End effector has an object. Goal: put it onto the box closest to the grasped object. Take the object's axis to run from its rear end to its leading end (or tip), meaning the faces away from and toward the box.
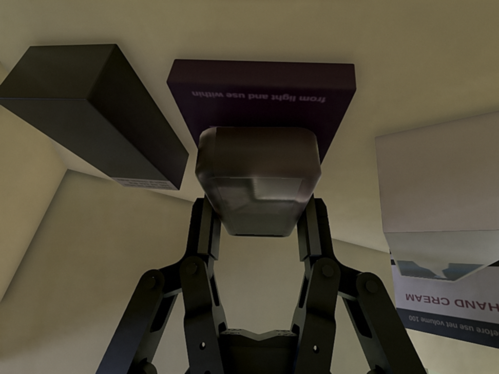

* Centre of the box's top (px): x=259, y=179
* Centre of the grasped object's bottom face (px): x=258, y=183
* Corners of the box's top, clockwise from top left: x=160, y=80, x=359, y=88, x=297, y=216, x=225, y=209
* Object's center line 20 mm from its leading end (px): x=258, y=216
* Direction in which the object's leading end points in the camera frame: [0.03, -0.91, 0.42]
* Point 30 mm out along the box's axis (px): x=253, y=227
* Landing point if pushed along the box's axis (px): x=259, y=174
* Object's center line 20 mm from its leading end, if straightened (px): x=254, y=216
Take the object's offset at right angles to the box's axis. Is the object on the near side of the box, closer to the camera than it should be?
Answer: Yes
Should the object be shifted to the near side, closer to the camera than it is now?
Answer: No
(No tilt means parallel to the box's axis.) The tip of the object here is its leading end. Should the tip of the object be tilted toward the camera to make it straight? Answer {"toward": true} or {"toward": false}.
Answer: {"toward": true}
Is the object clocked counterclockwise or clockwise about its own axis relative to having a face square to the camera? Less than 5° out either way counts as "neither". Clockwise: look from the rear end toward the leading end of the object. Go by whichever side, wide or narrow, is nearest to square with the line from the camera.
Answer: neither
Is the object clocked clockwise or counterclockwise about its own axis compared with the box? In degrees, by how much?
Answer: Clockwise, 1°
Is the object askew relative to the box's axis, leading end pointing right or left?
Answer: Left
